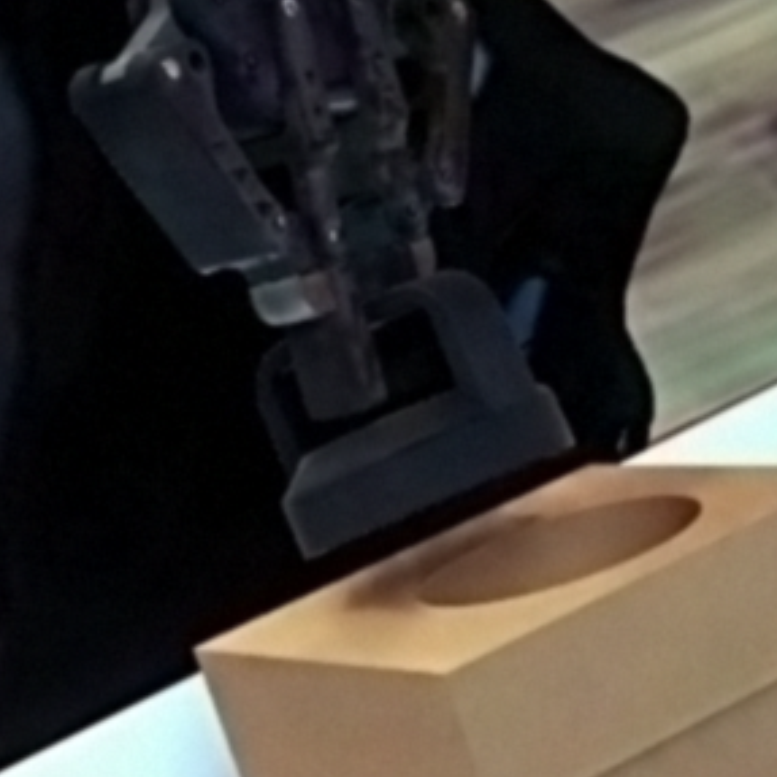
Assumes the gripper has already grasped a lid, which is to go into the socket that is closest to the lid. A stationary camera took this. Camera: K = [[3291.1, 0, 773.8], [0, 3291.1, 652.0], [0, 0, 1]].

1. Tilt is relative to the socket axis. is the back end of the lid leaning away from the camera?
yes
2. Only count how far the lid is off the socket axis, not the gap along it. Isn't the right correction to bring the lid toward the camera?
Yes
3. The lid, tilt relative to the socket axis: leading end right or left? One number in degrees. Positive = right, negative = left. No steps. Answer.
+5
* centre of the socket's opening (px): [559, 549]
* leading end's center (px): [440, 501]
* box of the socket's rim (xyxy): [416, 495, 701, 606]
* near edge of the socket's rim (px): [572, 582]
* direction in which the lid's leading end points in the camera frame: [0.39, 0.92, 0.08]
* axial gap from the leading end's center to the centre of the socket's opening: 18.2 mm
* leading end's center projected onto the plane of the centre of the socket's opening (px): [462, 566]
